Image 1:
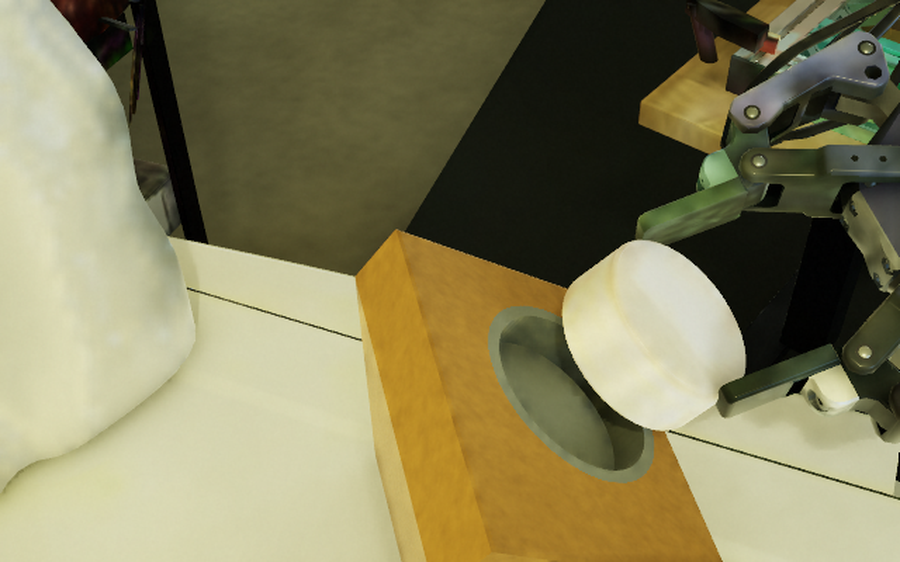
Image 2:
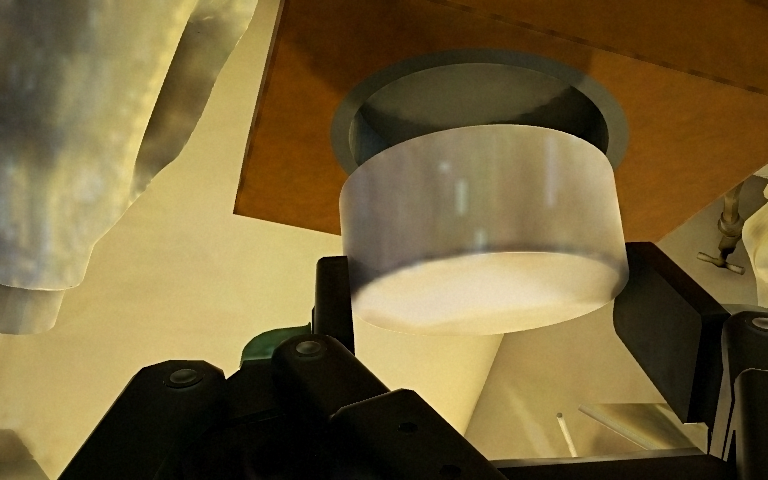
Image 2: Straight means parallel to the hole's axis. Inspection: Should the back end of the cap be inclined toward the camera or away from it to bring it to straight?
The back end should be inclined 6° toward the camera.
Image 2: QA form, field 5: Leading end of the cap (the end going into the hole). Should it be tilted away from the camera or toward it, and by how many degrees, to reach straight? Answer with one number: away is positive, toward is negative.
6°
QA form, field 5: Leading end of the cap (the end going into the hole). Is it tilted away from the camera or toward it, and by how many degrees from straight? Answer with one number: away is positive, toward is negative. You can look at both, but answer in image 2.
-6°
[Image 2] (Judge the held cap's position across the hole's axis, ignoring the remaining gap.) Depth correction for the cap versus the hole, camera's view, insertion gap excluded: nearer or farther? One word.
farther
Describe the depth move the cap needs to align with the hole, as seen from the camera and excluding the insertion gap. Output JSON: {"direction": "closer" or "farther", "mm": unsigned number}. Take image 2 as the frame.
{"direction": "farther", "mm": 11.9}
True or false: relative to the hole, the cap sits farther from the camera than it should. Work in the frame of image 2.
False
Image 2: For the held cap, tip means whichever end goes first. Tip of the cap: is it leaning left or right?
Left.
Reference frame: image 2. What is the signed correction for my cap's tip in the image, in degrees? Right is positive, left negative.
7°
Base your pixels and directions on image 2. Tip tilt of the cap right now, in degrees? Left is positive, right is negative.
+7°
